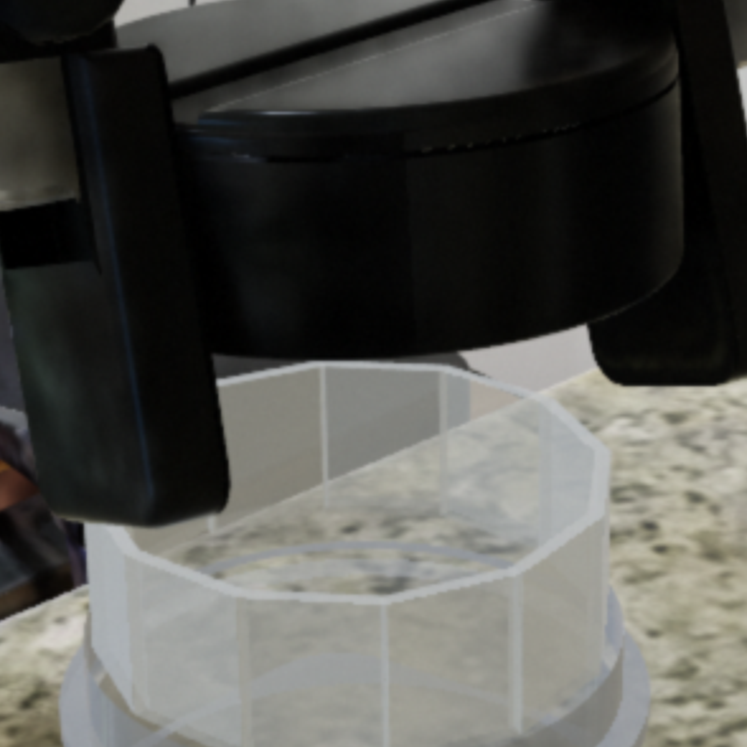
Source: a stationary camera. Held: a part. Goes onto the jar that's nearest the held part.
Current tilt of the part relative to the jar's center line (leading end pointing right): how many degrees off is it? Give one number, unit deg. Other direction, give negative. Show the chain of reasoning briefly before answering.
Leading end at x=381, y=266
20 mm back along its center line: x=367, y=44
If it were straight, that would be at x=377, y=50
The difference has a component of 9.9 px left
At about 11.71 px/mm, that's 9.9 / 11.71 = 0.8 mm
Its upper end leans asin(0.8 / 20) = 2° that way, so its leading end points right
=> 2
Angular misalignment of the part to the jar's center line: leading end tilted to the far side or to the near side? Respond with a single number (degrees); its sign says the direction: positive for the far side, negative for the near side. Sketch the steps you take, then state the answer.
If it were straight, the part would be seen about 67° from end-on
It's seen about 73° from end-on
Its upper end leans 73 - 67 = 6° to the far side, so its leading end points to the near side
=> -6
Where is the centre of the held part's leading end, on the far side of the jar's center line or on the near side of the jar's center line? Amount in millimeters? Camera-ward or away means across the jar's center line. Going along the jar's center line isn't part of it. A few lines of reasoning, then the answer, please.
Leading end at x=381, y=266, jar at x=349, y=471
Gap along the axis ≈ 17.5 mm
Pushed straight on, it lands at x=384, y=444
Its miss has a component of 26.5 px to the far side
Scale that way ≈ 5.1 px/mm
Offset = 26.5 / 5.1 = 5.2 mm
=> 5.2 mm to the far side
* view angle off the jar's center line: 63°
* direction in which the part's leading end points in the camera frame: [0.05, 0.95, 0.30]
